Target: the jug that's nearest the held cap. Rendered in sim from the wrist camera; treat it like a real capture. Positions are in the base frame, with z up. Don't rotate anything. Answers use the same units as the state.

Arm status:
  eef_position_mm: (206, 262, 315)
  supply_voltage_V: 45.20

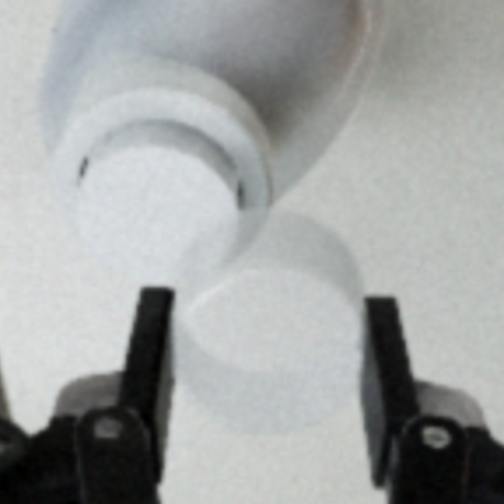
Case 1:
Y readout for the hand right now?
262
